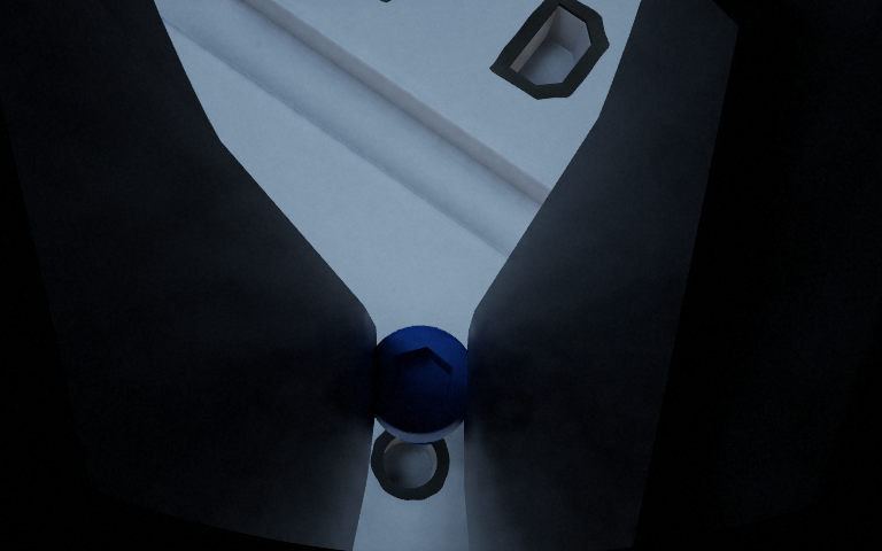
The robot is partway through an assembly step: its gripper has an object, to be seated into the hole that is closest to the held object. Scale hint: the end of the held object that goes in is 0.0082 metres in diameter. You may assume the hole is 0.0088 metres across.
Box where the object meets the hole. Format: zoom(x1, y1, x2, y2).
zoom(360, 360, 530, 530)
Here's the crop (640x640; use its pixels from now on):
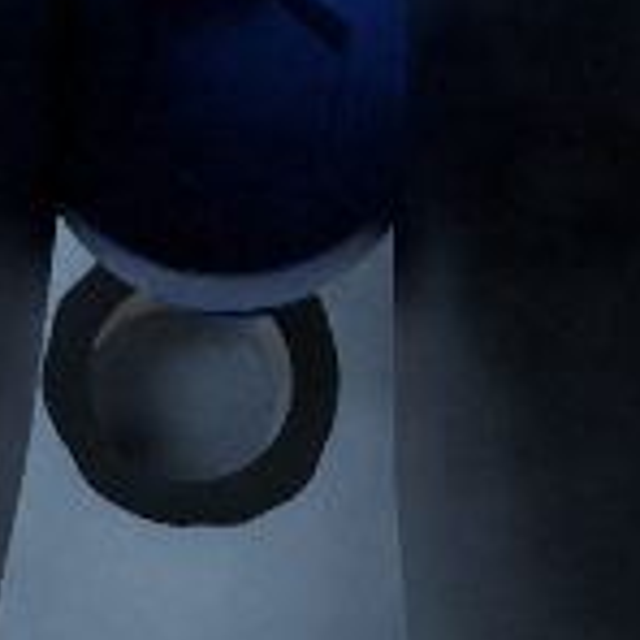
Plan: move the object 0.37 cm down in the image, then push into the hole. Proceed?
Not yet. Tilt the object's top 6 degrees right, pivoting on its lower end. Then make that move, and guide it straight in.
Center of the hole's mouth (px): (192, 376)
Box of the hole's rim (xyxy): [89, 273, 293, 480]
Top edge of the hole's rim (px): (193, 272)
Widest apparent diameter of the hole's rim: 209 px
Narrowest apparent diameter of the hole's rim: 204 px
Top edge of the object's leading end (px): (237, 103)
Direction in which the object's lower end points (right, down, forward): [-0.01, 0.30, 0.95]
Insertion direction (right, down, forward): [-0.12, 0.32, 0.94]
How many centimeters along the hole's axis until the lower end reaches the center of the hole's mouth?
Unclear when looking along the axis: roughly 0.80 to 2.40 cm. A side view would help.
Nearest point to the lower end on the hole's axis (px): (234, 307)
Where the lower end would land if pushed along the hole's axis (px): (195, 290)
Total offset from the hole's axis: 0.37 cm
